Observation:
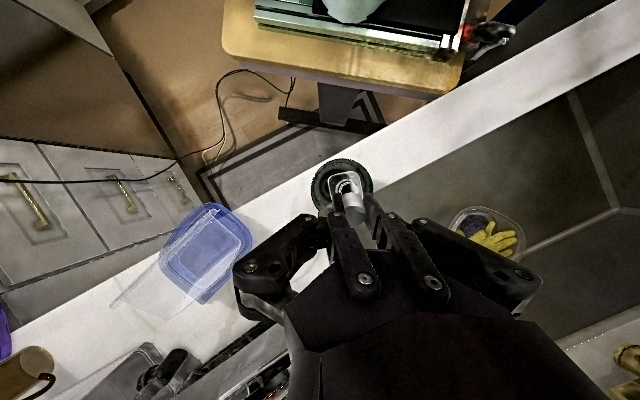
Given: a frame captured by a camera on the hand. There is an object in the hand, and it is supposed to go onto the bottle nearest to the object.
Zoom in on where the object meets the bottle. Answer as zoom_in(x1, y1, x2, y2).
zoom_in(290, 170, 390, 270)
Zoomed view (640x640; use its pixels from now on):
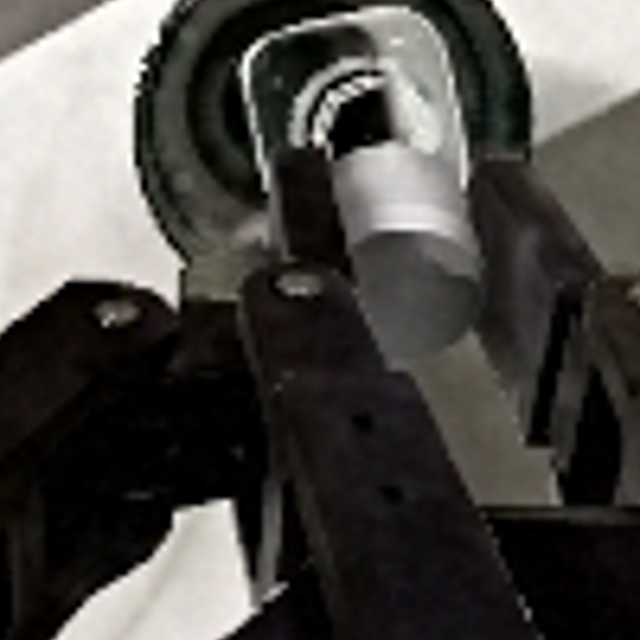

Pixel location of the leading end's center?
x=382, y=210

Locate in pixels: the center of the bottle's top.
x=375, y=136

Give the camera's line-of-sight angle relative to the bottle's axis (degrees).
8 degrees

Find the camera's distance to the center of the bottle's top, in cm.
19.3 cm

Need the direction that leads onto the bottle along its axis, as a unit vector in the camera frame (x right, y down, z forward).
[0.02, -0.11, 0.99]

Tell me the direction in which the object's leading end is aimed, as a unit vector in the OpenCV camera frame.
[0.00, -0.60, 0.80]

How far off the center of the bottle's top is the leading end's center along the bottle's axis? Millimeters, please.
Can't tell exactly when looking along the axis: about 9 to 29 mm. A look from the side would help.

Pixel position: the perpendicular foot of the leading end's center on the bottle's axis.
x=390, y=144

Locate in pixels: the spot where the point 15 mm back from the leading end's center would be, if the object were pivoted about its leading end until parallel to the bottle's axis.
x=397, y=224

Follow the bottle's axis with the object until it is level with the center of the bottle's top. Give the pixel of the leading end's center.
x=368, y=197

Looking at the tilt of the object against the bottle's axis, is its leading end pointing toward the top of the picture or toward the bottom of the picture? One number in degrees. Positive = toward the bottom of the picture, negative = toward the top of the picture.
-30

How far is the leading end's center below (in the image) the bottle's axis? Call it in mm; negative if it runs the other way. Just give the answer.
9.2

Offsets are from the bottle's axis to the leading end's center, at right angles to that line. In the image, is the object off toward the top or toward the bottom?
Bottom

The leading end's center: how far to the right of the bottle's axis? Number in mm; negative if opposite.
-1.0

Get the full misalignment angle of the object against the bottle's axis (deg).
30 degrees

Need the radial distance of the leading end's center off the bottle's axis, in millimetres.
9.3 mm
